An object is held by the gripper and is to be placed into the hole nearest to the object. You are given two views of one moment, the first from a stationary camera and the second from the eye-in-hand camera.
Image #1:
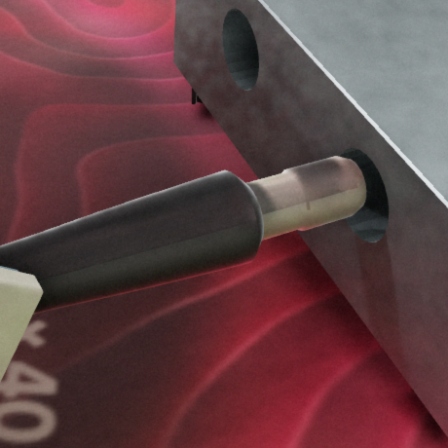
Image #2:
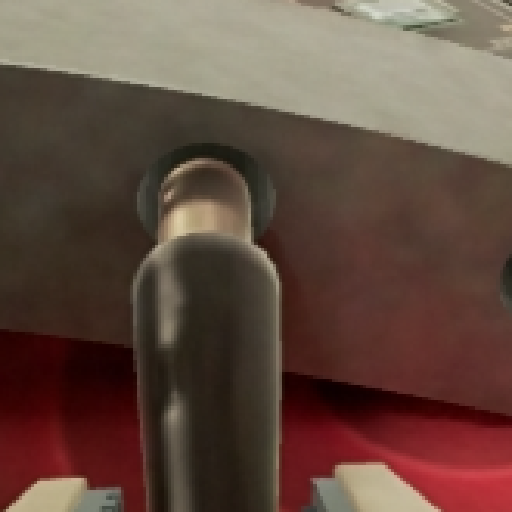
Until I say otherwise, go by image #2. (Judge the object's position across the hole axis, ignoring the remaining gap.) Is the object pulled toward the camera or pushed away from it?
pulled
